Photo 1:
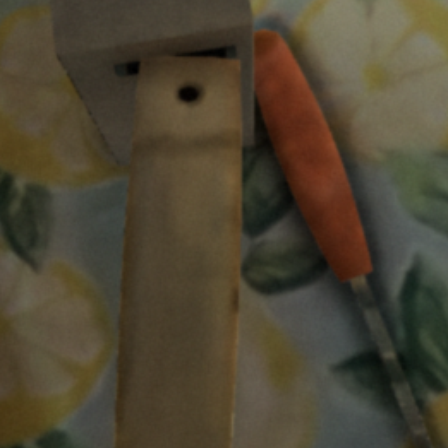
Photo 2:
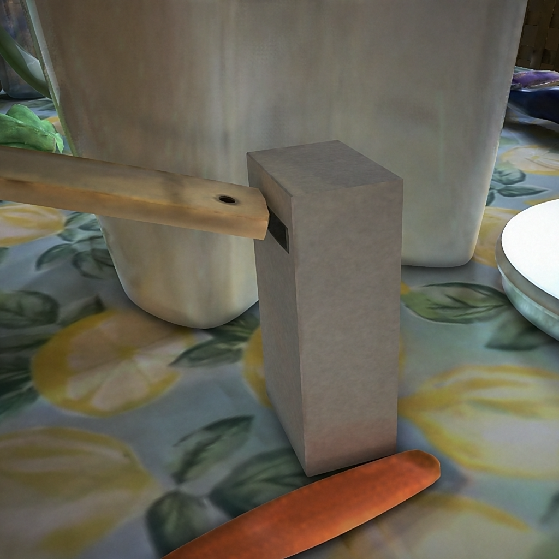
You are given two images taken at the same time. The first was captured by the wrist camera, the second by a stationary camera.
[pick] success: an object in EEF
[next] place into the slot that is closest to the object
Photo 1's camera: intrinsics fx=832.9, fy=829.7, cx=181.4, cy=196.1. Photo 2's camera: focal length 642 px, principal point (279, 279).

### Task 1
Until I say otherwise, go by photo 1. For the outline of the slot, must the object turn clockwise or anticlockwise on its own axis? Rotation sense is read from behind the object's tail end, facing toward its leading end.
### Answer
Anticlockwise
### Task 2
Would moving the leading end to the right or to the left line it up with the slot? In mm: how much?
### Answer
Left, 3.5 mm
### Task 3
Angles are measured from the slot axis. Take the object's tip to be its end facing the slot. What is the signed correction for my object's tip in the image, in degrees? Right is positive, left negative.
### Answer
-8°
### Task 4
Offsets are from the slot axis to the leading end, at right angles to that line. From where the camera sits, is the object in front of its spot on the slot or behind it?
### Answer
in front
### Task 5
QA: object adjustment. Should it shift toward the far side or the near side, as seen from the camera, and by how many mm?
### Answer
Far side, 5.0 mm
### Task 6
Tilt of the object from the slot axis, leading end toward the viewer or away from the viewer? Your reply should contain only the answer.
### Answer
Away
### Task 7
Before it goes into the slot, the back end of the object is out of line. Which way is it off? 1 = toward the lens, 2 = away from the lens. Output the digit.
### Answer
1
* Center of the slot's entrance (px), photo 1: (175, 61)
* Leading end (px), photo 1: (188, 62)
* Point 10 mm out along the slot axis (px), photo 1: (180, 96)
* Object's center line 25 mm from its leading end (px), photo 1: (186, 140)
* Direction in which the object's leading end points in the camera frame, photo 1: [0.03, -0.86, 0.51]
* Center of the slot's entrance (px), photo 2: (272, 224)
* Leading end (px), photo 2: (266, 214)
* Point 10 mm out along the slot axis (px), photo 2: (242, 229)
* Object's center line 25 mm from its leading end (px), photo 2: (184, 201)
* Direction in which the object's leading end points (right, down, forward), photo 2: [0.96, 0.14, 0.23]
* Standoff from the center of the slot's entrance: 2.8 mm
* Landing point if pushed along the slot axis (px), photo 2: (275, 213)
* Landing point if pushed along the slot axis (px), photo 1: (187, 52)
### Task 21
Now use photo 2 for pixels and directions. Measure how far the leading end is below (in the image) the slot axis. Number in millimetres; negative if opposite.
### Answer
-3.2
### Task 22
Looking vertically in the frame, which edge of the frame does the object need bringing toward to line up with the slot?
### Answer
The bottom edge
